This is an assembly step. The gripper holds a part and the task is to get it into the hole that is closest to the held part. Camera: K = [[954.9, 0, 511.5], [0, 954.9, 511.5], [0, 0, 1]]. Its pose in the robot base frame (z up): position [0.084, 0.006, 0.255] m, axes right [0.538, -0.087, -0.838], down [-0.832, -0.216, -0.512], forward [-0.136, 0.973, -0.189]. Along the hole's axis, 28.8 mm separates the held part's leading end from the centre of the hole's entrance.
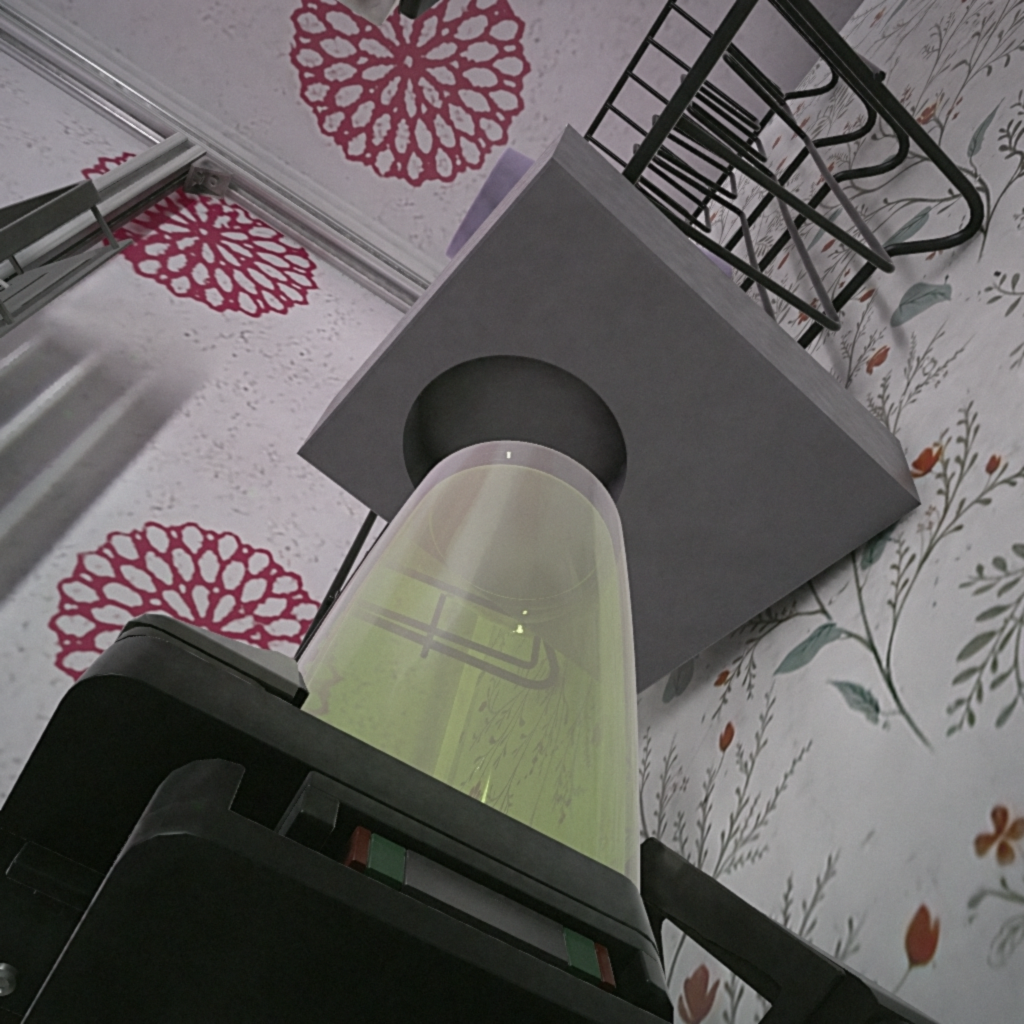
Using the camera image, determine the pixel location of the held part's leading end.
(516,528)

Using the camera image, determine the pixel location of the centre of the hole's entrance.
(513,459)

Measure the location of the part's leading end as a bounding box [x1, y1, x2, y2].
[414, 438, 620, 608]

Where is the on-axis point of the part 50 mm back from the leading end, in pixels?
(485,649)

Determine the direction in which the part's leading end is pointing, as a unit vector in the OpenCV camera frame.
[0.16, -0.57, 0.81]

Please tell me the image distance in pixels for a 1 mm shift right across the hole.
3.3

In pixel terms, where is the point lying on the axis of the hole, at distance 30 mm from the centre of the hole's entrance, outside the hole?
(496,514)

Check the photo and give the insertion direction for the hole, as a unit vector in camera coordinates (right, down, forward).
[0.16, -0.56, 0.81]

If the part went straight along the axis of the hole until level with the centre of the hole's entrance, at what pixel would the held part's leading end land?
(531,474)

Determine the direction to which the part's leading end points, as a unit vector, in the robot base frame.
[0.44, 0.90, 0.01]

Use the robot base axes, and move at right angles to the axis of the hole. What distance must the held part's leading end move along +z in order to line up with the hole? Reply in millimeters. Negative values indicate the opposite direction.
7.4

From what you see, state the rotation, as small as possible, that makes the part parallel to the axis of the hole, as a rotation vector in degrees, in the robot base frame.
[0, 0, 0]

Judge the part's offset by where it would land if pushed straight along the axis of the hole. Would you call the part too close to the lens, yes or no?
No

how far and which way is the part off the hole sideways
6.6 mm right

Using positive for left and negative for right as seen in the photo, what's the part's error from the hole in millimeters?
-6.6 mm
